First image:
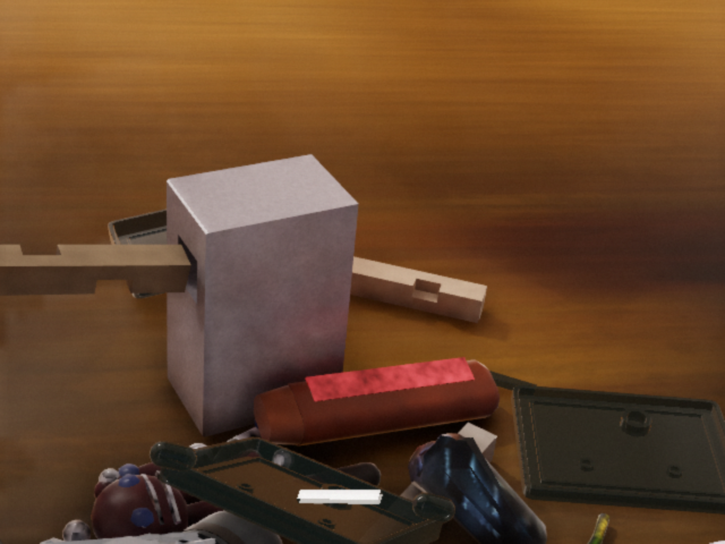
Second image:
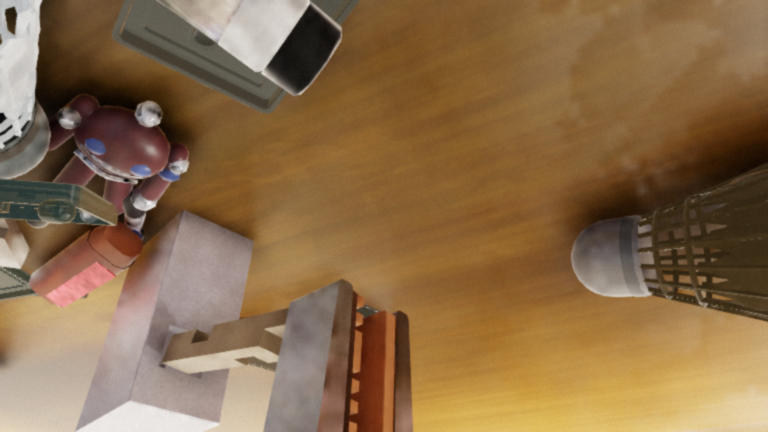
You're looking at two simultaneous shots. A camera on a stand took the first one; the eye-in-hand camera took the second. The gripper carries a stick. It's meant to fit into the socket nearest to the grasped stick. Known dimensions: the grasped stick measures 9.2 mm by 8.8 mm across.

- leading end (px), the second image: (180, 354)
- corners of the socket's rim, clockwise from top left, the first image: (178, 234), (197, 261), (196, 304), (178, 276)

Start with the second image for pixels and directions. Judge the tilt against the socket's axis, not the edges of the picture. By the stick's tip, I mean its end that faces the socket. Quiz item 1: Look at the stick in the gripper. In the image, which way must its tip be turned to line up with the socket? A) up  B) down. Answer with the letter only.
B

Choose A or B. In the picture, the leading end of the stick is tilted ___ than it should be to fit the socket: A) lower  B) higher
B

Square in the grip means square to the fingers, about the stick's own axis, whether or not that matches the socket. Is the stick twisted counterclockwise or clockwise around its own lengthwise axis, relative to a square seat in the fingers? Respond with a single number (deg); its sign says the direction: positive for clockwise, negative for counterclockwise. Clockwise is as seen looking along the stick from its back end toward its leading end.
+3

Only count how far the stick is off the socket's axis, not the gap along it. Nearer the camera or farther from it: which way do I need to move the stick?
Farther from it.

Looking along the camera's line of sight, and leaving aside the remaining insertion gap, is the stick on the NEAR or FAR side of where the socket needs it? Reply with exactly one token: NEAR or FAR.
NEAR
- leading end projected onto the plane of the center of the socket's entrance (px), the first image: (190, 266)

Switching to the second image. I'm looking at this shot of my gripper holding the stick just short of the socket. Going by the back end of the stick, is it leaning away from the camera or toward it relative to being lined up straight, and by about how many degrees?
Toward the camera, 4°

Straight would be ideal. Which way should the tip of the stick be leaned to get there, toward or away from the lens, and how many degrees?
Toward the lens, 4°
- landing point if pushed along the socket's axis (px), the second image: (177, 356)
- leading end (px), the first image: (183, 268)
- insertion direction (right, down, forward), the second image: [-0.67, 0.42, 0.61]
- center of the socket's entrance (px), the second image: (185, 351)
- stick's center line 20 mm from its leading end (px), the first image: (108, 269)
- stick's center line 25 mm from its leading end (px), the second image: (223, 346)
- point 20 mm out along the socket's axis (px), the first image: (114, 284)
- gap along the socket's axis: 2.1 mm
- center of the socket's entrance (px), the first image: (187, 269)

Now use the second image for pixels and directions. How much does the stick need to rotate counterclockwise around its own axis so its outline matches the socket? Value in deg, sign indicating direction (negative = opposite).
+4

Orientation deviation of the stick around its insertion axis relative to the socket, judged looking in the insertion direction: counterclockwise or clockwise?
clockwise
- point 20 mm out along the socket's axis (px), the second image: (217, 332)
